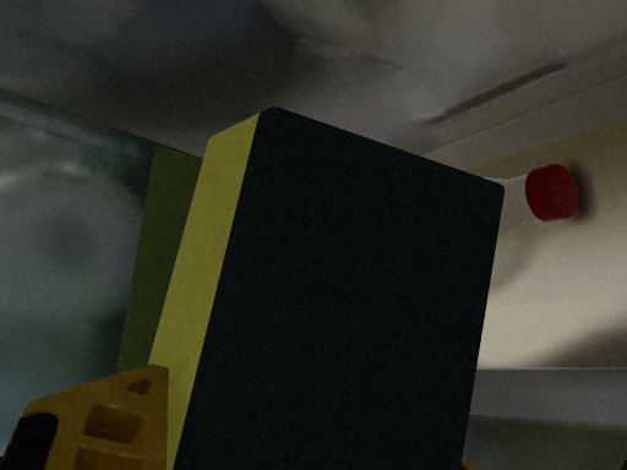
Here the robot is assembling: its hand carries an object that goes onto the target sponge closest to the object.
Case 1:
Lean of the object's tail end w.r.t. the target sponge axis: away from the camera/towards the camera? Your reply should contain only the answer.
Towards
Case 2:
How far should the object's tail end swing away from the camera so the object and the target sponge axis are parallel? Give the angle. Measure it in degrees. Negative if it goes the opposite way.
+10.0
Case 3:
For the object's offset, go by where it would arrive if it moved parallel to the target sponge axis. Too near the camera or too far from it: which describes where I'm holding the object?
Too near the camera.
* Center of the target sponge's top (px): [239, 305]
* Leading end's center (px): [301, 328]
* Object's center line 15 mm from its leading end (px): [326, 325]
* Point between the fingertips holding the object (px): [297, 416]
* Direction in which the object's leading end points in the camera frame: [-0.45, 0.20, 0.87]
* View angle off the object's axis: 25.9°
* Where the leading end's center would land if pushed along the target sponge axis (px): [229, 334]
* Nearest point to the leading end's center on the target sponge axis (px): [312, 293]
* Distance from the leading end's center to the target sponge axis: 10.9 mm
